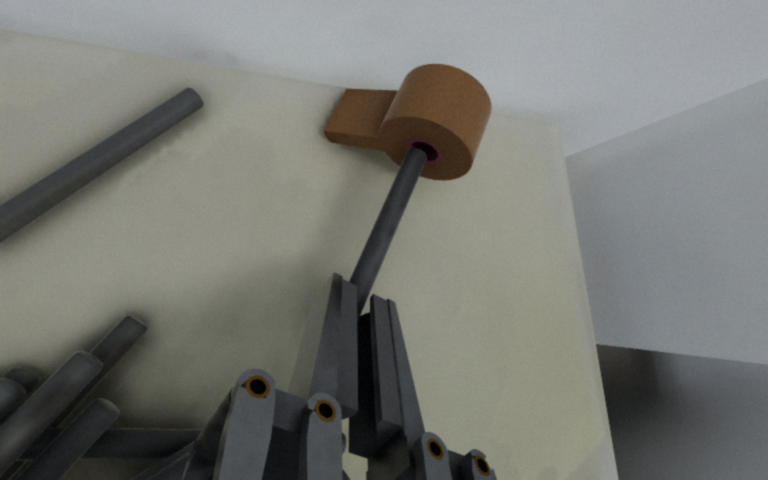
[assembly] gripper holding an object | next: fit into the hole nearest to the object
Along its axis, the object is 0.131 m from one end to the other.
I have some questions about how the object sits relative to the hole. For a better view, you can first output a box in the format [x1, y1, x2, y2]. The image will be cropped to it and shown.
[390, 120, 490, 220]
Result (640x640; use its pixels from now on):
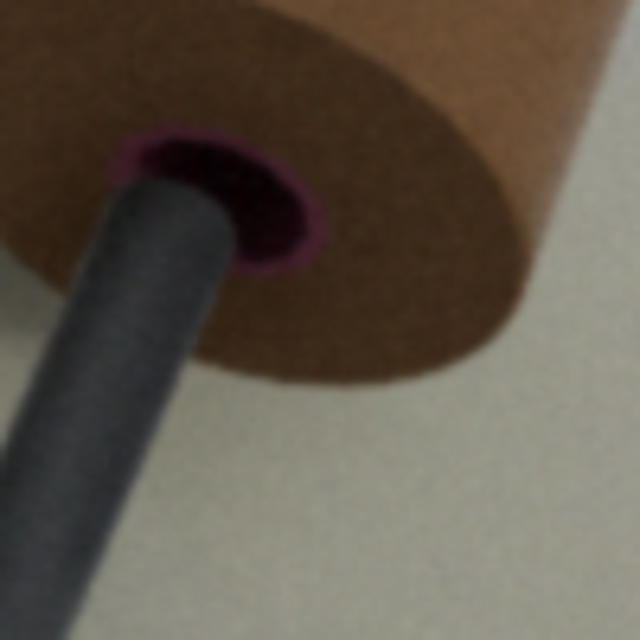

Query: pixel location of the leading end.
(177, 209)

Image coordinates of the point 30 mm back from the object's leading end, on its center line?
(40, 524)

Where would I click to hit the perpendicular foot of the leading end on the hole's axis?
(209, 221)

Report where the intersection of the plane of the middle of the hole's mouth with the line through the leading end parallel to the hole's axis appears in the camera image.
(185, 191)

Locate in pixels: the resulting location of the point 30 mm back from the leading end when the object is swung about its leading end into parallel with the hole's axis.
(43, 519)

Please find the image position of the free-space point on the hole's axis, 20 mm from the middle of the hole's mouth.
(130, 405)

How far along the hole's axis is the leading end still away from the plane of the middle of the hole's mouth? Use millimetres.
1.9 mm

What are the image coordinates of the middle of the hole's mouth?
(217, 203)

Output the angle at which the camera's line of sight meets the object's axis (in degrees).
59.5°
